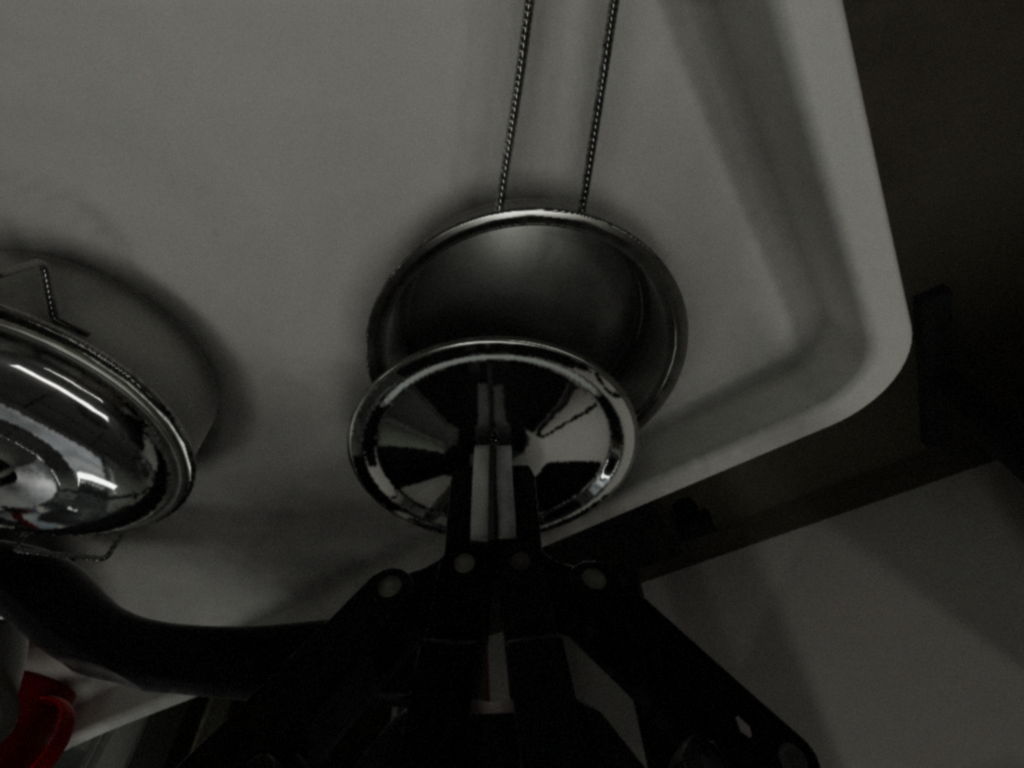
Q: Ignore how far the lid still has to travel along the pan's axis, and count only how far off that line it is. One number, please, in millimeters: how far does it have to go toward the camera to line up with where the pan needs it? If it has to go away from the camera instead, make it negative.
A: +34.2 mm
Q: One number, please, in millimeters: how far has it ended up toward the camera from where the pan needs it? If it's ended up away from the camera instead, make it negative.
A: -34.2 mm
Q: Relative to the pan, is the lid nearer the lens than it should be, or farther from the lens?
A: Farther
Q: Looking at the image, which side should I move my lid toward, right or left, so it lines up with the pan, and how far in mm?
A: Right, 13.0 mm
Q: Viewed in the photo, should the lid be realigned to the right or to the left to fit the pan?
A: Right
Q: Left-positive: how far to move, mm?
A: -13.0 mm
